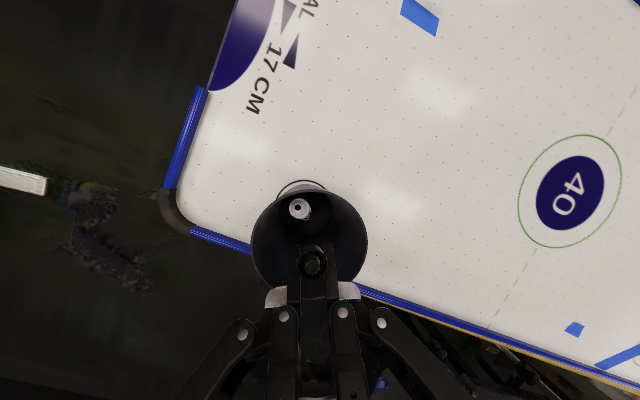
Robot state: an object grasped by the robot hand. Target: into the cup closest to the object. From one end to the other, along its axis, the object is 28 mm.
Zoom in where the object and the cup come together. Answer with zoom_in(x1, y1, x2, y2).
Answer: zoom_in(200, 120, 430, 350)
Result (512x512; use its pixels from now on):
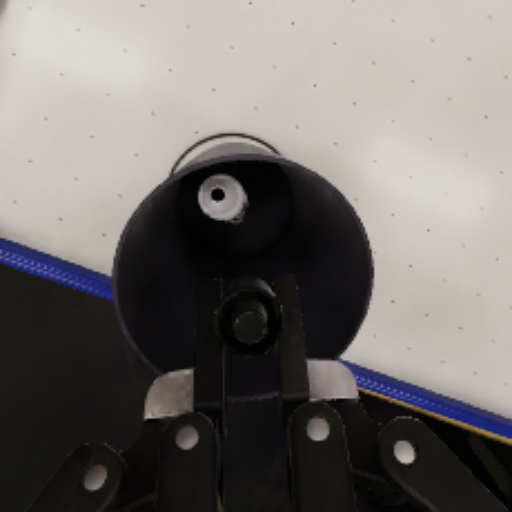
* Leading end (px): (247, 301)
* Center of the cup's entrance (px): (246, 284)
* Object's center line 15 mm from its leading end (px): (248, 313)
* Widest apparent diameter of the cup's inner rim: 253 px
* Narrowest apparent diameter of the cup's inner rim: 234 px
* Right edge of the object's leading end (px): (273, 297)
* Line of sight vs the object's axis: 13 degrees
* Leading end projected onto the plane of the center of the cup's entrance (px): (246, 286)
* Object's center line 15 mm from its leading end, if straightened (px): (251, 324)
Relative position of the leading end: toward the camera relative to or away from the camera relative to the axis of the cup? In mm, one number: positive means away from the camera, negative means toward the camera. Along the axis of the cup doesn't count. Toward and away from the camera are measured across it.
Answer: 1
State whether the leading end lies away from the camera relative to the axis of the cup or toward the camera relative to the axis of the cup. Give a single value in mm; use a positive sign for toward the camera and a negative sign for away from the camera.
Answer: -1
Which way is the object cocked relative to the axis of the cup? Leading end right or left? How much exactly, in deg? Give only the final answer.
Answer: 1 degree right
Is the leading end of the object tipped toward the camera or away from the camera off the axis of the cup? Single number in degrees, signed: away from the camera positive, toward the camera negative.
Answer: 13
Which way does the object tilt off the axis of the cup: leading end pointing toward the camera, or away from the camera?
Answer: Away
